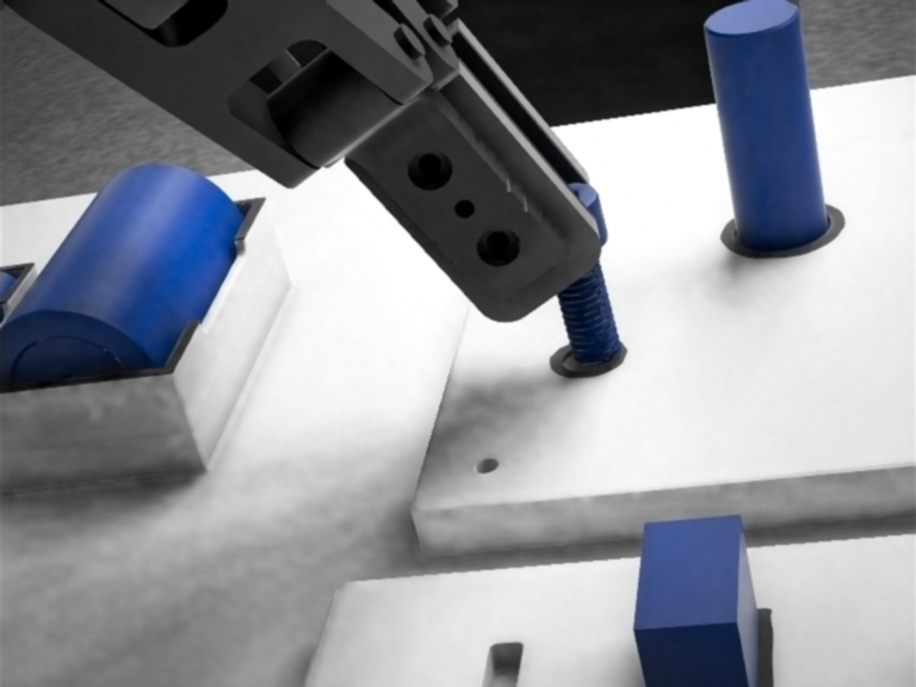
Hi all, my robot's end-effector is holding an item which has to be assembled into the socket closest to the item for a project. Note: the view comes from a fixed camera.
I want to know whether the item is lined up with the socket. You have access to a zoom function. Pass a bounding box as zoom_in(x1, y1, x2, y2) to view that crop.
zoom_in(510, 240, 670, 400)
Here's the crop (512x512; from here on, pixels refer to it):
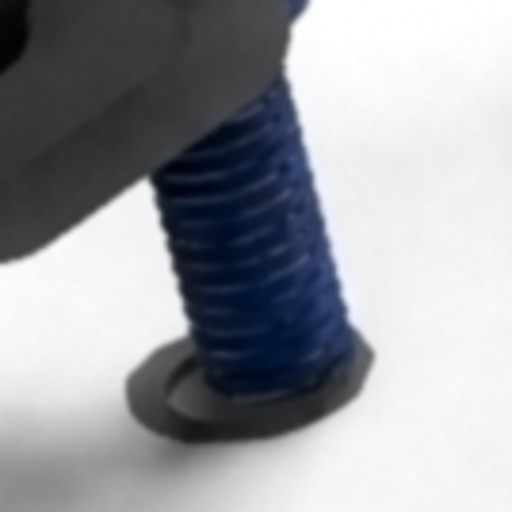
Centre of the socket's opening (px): (249, 376)
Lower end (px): (279, 365)
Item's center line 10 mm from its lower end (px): (236, 198)
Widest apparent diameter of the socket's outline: 172 px
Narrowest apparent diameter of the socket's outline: 85 px
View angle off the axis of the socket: 60°
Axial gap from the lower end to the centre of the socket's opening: 0 mm
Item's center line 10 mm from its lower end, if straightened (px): (244, 197)
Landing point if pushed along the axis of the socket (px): (281, 373)
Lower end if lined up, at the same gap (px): (247, 369)

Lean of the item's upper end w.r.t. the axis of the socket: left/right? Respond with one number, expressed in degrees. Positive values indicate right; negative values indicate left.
-2

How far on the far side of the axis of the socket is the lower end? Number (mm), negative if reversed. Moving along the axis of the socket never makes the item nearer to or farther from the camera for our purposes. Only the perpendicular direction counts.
0

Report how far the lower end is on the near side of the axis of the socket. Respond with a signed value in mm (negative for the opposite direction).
0

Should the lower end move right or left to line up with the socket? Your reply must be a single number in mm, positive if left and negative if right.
2

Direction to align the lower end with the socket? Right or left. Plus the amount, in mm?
Left, 2 mm
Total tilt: 2°
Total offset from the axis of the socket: 2 mm
